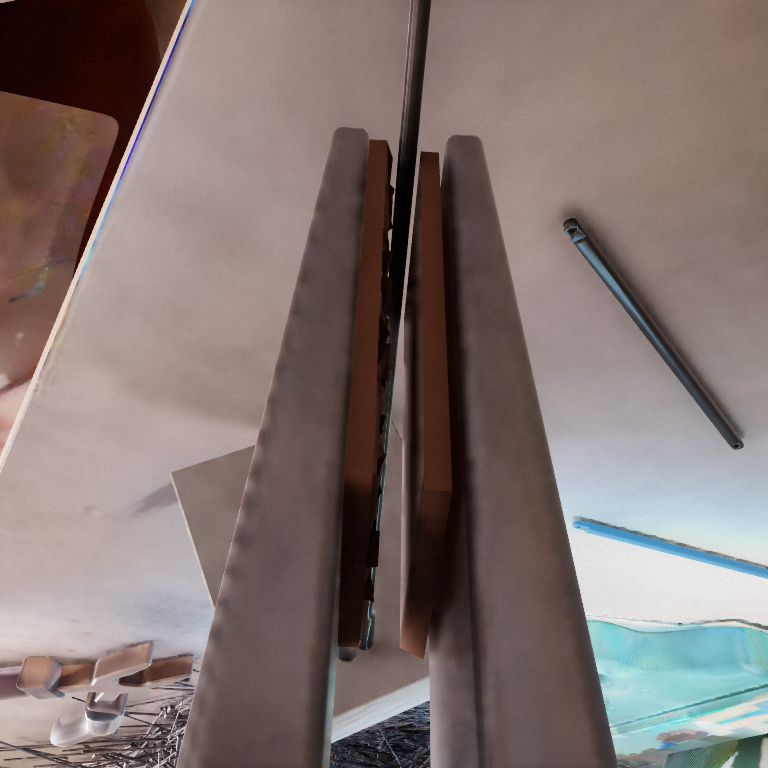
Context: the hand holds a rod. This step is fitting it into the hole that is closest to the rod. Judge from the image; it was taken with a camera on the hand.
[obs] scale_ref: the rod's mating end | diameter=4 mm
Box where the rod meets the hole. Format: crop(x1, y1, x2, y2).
crop(300, 590, 400, 690)
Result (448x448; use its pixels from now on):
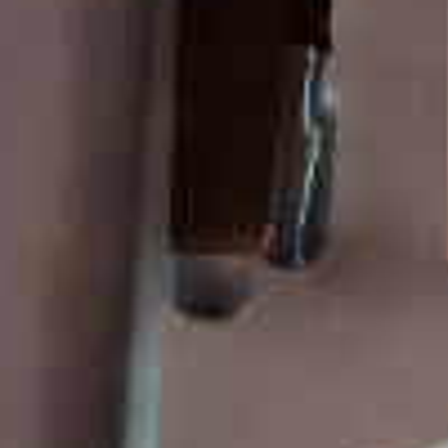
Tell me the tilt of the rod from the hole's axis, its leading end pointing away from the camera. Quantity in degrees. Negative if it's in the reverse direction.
-9.2
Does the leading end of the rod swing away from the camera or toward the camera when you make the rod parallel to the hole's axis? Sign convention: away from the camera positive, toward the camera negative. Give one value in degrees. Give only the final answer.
9.2
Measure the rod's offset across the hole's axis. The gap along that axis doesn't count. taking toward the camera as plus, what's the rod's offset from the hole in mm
-1.6 mm
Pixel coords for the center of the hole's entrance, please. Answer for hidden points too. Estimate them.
(208, 270)
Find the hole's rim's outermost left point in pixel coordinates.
(158, 264)
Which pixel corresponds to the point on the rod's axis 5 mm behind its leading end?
(291, 193)
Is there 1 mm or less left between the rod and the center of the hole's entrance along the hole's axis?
Yes
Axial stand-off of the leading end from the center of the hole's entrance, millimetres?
0.0 mm
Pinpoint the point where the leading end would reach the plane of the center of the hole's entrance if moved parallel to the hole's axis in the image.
(286, 244)
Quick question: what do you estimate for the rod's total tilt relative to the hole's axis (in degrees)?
9.3°
